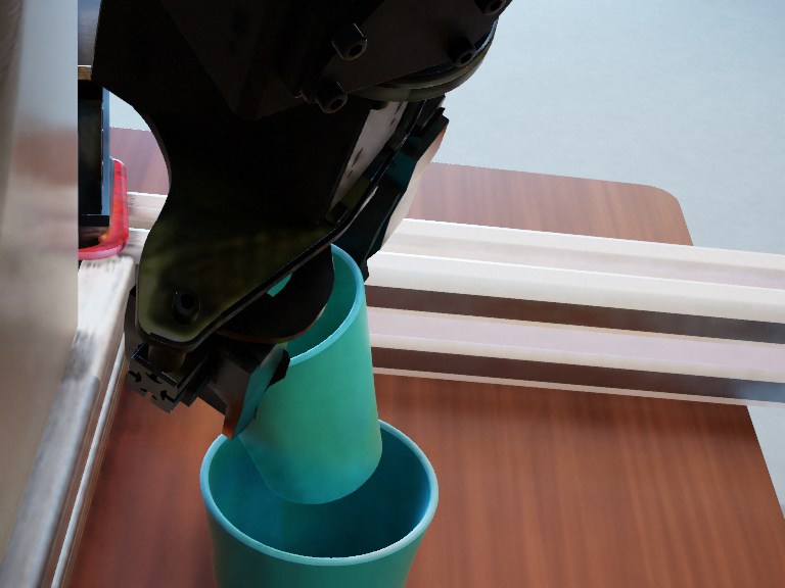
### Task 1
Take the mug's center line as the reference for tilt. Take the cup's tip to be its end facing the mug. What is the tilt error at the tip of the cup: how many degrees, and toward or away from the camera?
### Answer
11° away from the camera
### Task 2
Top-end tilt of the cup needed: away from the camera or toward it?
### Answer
The top end needs tilting 11° away from the camera.
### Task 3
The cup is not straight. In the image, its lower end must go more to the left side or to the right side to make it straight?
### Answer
left
